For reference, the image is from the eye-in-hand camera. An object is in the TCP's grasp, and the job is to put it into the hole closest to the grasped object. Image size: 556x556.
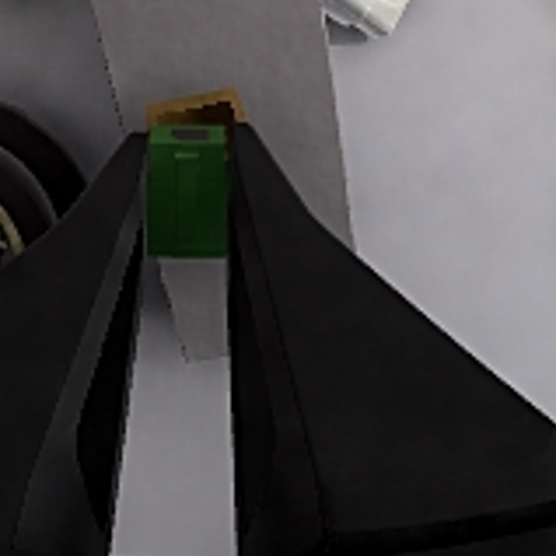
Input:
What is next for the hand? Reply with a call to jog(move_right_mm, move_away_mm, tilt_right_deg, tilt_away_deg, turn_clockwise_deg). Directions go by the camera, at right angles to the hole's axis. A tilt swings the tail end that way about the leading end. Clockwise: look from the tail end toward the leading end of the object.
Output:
jog(3.1, -1.8, 3, 1, -11)
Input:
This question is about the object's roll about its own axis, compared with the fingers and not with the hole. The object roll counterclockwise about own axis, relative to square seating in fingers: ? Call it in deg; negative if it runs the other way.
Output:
1
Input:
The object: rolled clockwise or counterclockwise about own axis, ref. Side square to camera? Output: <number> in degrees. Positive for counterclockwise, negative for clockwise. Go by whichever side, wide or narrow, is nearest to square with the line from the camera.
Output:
2
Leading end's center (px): (187, 178)
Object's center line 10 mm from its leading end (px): (186, 207)
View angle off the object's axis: 28 deg
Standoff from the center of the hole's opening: 1.1 mm
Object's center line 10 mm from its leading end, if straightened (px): (190, 208)
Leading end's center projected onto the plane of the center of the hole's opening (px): (187, 175)
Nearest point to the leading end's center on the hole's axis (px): (204, 167)
